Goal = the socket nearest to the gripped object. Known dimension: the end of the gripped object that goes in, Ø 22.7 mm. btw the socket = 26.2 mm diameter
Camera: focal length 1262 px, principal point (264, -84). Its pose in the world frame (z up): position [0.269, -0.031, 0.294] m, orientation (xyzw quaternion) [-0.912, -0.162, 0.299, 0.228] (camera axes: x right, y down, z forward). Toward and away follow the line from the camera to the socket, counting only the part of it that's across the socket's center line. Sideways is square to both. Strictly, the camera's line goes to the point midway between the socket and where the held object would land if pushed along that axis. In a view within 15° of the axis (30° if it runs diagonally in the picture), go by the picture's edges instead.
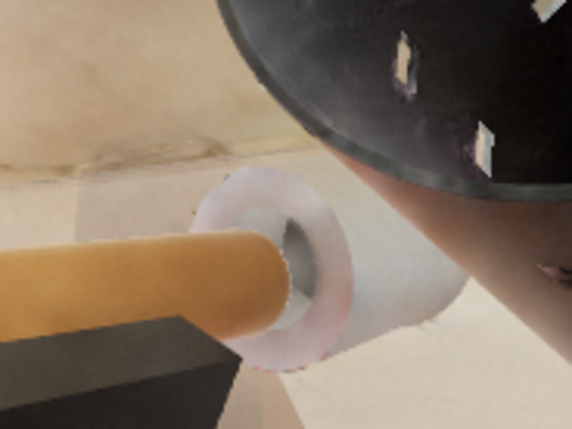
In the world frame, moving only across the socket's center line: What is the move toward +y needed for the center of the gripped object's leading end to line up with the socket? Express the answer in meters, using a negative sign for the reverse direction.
0.0016

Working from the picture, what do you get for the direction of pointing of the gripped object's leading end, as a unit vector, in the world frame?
[-0.02, 0.35, -0.94]

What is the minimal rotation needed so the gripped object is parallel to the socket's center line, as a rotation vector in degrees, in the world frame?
[6, 3, 1]

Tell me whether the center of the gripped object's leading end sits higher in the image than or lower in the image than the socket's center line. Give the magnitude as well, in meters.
lower, 0.0020 m

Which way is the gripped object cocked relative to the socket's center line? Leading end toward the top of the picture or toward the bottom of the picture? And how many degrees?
down, 7°

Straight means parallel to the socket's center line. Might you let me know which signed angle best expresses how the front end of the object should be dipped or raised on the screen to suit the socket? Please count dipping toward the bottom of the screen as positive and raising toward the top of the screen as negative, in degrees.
-7°

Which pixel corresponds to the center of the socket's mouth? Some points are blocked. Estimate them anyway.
(266, 268)

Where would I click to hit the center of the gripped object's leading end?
(254, 281)

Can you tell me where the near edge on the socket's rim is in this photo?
(315, 253)

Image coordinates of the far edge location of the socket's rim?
(220, 282)

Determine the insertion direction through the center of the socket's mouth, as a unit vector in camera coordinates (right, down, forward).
[0.55, 0.07, 0.83]

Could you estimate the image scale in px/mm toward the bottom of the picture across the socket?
4.7

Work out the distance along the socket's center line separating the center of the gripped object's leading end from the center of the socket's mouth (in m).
0.0054 m

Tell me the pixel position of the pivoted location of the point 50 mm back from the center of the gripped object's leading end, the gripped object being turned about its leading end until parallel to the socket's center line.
(100, 328)

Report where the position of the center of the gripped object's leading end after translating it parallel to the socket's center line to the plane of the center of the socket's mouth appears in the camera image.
(268, 277)
